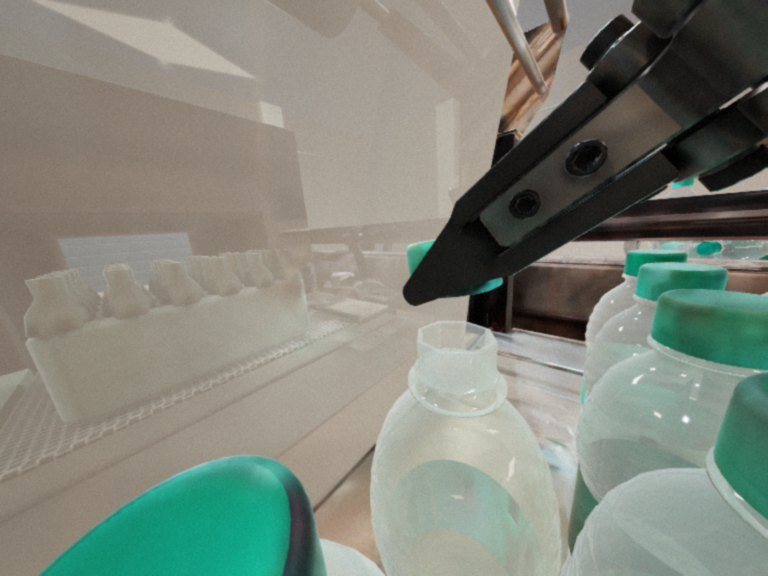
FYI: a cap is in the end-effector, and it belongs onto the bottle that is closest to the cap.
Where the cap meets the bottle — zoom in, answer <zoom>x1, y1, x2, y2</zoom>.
<zoom>390, 240, 530, 380</zoom>
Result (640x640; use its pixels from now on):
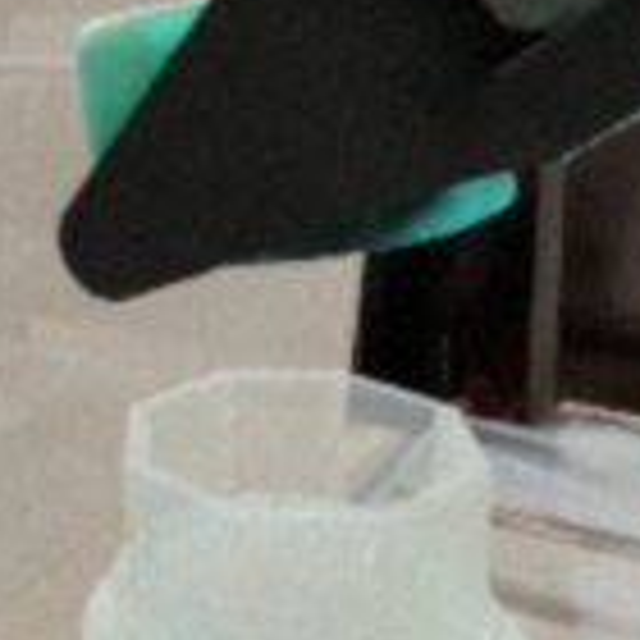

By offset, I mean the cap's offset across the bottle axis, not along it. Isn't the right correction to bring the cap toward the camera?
Yes

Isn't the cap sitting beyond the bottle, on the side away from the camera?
Yes

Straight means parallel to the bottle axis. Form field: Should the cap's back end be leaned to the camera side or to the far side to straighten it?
The back end should be leaned 2° to the camera side.

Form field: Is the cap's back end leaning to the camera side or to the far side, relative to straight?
The back end leans 2° to the far side.

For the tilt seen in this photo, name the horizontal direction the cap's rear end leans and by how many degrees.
Left, 6°
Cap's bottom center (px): (296, 215)
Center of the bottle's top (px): (294, 434)
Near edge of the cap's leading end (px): (296, 264)
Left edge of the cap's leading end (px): (104, 236)
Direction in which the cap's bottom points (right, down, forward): [0.17, 0.97, 0.17]
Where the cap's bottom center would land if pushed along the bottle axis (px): (297, 369)
